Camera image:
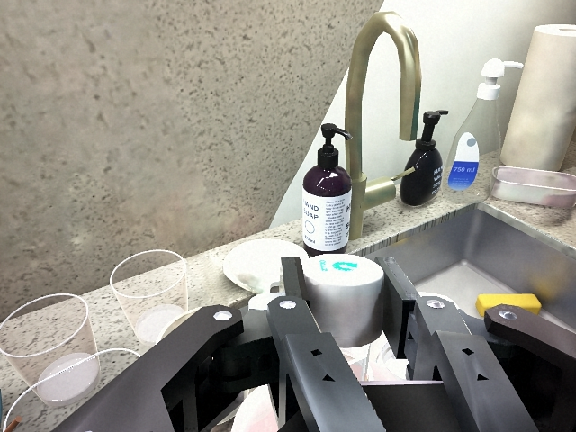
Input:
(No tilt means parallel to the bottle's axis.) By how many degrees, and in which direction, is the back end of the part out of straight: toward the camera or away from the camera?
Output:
17.2°, away from the camera
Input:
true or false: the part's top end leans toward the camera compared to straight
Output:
false
